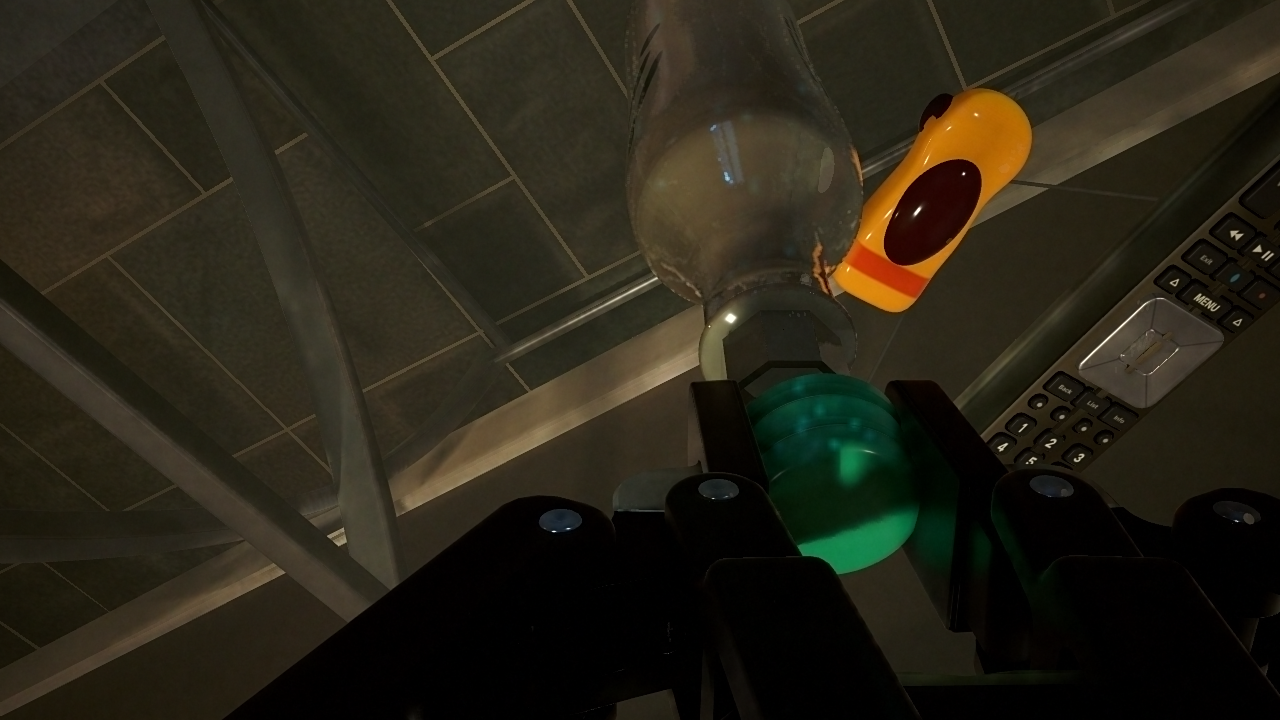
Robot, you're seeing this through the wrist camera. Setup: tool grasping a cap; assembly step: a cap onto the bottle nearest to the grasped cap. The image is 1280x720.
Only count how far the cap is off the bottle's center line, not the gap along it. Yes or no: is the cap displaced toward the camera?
No
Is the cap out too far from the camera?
Yes
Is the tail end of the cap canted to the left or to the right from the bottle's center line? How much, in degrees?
0.3° right
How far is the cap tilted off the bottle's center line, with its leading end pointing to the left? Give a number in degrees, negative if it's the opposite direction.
0.3
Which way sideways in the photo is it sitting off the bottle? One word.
right
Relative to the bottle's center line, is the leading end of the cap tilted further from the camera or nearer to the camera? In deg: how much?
1.3° further
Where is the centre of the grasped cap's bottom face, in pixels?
(814,439)
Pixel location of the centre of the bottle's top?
(789,410)
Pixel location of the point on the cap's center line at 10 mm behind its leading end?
(825,483)
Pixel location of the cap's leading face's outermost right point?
(900,422)
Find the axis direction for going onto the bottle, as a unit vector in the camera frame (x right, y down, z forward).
[-0.02, -0.60, 0.80]
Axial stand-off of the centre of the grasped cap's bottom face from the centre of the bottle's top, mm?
5.7 mm
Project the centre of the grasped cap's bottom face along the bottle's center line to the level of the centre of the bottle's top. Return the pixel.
(809,415)
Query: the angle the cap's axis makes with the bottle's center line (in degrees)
1.3
